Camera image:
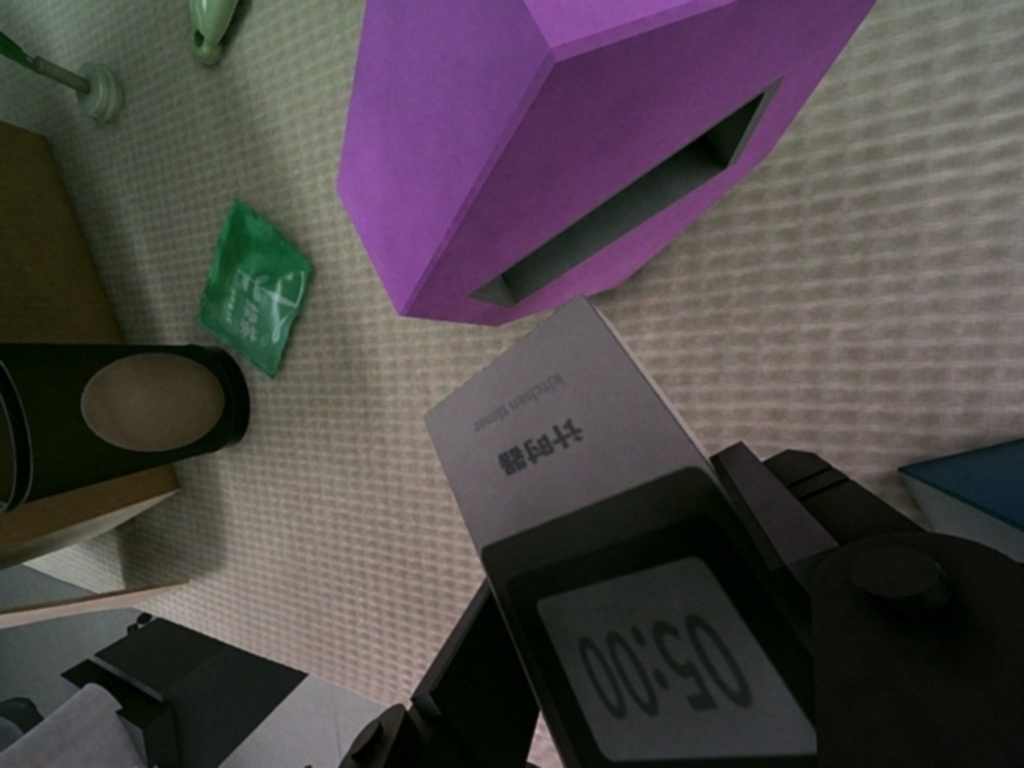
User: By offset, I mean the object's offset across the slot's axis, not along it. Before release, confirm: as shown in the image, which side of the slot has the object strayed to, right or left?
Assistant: Left

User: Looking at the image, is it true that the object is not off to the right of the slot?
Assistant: Yes

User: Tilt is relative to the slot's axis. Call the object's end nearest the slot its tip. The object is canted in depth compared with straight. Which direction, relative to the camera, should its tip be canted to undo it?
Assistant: Toward the camera

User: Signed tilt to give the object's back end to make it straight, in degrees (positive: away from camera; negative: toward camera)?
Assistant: +18°

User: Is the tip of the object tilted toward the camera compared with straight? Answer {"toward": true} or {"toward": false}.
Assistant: {"toward": false}

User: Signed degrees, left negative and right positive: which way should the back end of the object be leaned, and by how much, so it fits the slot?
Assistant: -3°

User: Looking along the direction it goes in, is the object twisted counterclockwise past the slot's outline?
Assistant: Yes.

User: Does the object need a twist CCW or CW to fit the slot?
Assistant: It needs a 3° twist CW.

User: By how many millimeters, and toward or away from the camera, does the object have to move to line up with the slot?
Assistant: 11 mm toward the camera.
